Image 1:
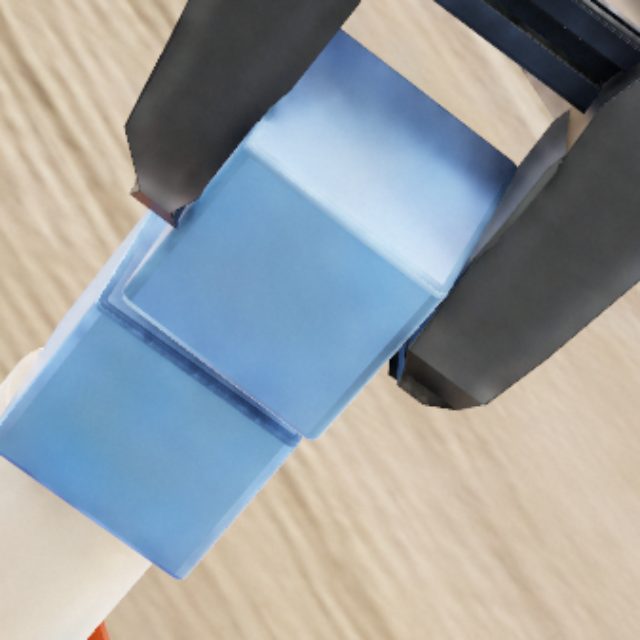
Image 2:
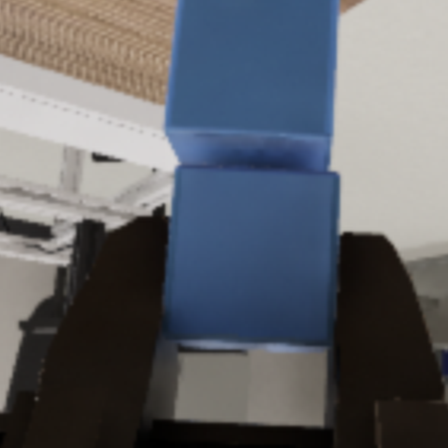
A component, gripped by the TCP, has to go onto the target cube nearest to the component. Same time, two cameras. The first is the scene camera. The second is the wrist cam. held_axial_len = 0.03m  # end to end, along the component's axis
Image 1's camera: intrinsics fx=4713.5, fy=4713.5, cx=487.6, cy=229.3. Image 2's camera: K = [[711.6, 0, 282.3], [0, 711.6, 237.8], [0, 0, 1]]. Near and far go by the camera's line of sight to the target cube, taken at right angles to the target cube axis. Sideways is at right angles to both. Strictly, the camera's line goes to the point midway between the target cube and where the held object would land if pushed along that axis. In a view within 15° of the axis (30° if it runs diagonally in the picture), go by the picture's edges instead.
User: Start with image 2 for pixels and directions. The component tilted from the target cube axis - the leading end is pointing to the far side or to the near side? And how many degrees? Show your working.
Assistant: If it were straight, the component would be seen about 72° from end-on
It's seen about 75° from end-on
Its back end leans 75 - 72 = 3° to the far side, so its leading end points to the near side
So: Near side, 3°
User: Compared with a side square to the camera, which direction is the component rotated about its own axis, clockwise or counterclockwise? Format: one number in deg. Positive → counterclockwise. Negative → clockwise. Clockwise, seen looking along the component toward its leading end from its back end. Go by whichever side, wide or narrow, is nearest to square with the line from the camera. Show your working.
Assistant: Across its leading end, its midline runs from (184, 184) to (335, 191)
Square to the camera, that would run from (184, 183) to (335, 192)
So it's rolled about 2° counterclockwise
So: 2
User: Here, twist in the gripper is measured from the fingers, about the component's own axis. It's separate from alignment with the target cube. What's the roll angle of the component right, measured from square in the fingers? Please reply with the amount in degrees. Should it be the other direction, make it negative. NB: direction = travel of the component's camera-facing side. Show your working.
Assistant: Across its leading end, its midline runs from (184, 184) to (335, 191)
Square in the fingers, that would run from (184, 185) to (335, 191)
So it's rolled about 1° right
So: 1
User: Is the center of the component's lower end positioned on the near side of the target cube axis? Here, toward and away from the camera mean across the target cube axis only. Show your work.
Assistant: Image 2: leading end at (260, 188), target cube at (252, 162)
Image 1: leading end at (256, 307), target cube at (234, 309)
Let g be the gap along the axis, d the offset away from image 2's camera, and s the offset to the right in image 2
s ≈ 1.8 mm
In image 2 it looks 4.7 mm out along the axis: 0.94 g + 0.34 d = 4.7
In image 1 it looks 1.9 mm out along the axis: 0.79 g - 0.61 d + 0.01 s = 1.9
Solving: g = 4.2 mm, d = 2.3 mm
So: No
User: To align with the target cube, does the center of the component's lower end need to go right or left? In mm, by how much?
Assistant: Left, 1.8 mm
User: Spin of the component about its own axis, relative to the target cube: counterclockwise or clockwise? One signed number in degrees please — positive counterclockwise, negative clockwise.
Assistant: -2
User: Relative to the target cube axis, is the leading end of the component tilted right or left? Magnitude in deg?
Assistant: Left, 1°
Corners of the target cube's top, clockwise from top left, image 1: (171, 177), (368, 319), (300, 446), (94, 299)
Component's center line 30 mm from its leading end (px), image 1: (386, 155)
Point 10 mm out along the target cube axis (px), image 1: (276, 258)
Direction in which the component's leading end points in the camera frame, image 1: [-0.53, 0.60, 0.60]
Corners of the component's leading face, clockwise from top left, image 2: (173, 161), (341, 169), (330, 209), (193, 203)
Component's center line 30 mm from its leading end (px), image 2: (251, 345)
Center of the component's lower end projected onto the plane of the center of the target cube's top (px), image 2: (261, 167)
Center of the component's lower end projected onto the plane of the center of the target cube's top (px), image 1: (239, 328)
